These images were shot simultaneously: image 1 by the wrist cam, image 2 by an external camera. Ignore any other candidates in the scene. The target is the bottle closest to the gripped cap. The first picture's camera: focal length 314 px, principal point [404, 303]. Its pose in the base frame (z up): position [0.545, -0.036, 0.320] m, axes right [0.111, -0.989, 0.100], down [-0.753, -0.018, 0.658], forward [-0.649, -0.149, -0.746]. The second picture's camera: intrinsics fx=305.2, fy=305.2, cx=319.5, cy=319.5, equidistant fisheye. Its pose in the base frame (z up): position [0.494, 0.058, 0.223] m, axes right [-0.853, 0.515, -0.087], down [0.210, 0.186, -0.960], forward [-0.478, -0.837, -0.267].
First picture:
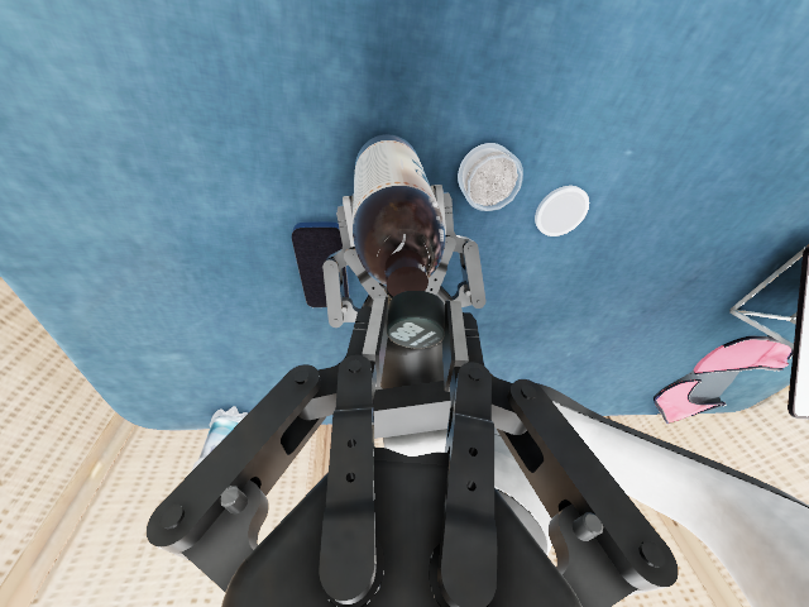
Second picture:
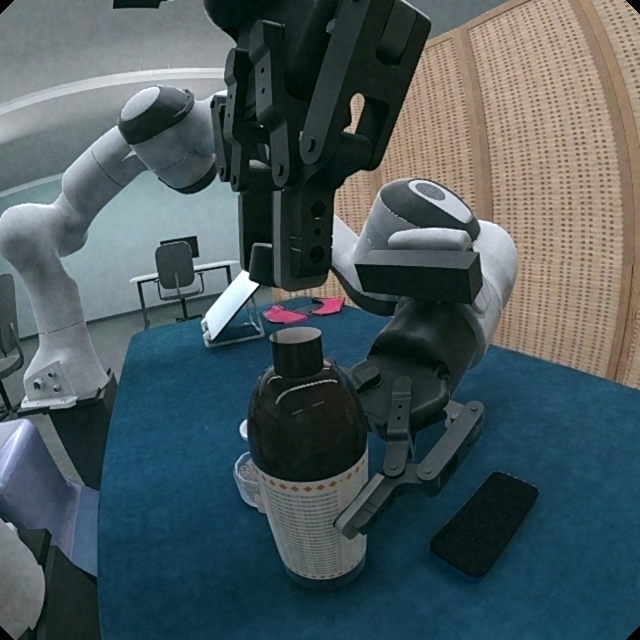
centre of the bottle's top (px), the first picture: [407, 284]
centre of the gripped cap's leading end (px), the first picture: [416, 307]
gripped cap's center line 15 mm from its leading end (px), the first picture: [415, 333]
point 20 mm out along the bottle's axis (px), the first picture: [411, 307]
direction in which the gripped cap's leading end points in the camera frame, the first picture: [0.06, -0.80, 0.60]
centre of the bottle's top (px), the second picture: [295, 334]
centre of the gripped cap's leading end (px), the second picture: [279, 282]
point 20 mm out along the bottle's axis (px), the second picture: [290, 291]
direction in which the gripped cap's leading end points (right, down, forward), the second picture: [-0.17, 0.95, 0.27]
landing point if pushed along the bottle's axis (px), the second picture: [285, 335]
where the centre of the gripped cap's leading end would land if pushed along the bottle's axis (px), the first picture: [411, 278]
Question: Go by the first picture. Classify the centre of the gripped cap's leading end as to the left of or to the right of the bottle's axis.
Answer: right
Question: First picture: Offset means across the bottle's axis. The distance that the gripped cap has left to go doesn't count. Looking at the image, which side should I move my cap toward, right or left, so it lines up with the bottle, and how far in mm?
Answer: Left, 2.5 mm
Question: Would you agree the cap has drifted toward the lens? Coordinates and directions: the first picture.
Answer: Yes
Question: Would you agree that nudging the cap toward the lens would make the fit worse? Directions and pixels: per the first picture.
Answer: Yes
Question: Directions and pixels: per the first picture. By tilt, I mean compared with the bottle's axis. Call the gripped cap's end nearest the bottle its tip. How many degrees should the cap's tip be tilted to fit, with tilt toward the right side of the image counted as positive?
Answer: -11°
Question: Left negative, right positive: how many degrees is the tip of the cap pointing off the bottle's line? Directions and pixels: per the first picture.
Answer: 11°
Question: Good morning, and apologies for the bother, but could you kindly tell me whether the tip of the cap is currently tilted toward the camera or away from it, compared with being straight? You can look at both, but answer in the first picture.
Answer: Toward
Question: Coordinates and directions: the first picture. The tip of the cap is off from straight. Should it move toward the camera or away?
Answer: away
